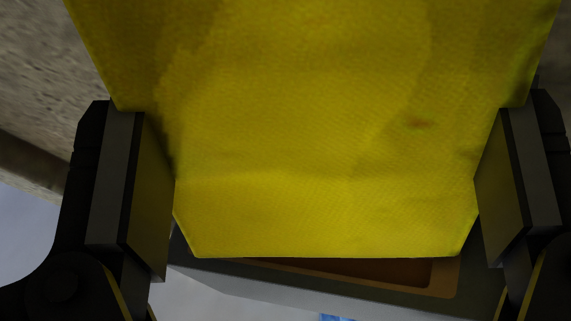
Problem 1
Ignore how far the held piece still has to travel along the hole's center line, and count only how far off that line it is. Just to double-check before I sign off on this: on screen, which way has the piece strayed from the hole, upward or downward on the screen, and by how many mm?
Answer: Downward, 3.7 mm
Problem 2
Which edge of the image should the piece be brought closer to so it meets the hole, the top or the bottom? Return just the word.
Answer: top
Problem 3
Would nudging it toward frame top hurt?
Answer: No
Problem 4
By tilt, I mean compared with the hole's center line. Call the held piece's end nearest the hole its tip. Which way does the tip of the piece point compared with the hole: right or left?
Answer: Left
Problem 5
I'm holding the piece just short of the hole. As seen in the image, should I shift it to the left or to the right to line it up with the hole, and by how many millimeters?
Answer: To the left, 8.8 mm
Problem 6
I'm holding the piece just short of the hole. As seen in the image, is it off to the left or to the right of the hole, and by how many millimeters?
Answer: To the right, 8.8 mm
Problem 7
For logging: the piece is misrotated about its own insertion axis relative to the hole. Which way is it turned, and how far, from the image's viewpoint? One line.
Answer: counterclockwise 16.4 degrees
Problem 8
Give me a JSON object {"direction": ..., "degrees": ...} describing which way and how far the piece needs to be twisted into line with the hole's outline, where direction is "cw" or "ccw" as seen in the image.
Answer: {"direction": "cw", "degrees": 16.4}
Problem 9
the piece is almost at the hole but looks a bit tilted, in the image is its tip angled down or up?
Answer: its tip is angled down.
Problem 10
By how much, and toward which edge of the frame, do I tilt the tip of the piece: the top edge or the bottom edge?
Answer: 9.3° toward the top edge
